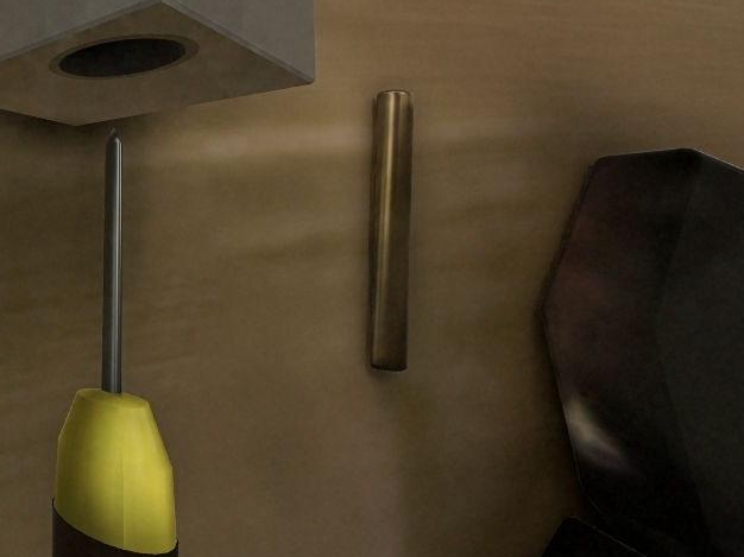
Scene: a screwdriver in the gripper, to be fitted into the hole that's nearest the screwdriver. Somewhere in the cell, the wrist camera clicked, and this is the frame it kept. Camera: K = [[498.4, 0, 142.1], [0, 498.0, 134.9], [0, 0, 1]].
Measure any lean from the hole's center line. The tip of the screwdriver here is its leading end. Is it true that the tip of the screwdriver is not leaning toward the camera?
Yes

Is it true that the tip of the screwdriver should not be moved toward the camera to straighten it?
No

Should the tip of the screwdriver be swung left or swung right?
It should be swung right.

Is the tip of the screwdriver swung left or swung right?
It's swung left.

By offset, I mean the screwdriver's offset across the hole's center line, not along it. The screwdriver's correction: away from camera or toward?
Away from the camera.

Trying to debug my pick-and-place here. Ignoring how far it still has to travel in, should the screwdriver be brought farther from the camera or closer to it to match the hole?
Farther
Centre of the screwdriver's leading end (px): (113, 126)
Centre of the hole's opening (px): (118, 59)
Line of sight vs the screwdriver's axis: 68°
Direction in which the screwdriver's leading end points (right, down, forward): [-0.01, -0.94, 0.35]
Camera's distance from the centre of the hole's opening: 6.1 cm

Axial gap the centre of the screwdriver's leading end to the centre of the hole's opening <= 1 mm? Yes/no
No
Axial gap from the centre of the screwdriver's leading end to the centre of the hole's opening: 0.9 cm
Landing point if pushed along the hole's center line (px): (117, 53)
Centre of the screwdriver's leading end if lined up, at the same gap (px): (115, 130)
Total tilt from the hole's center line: 10°
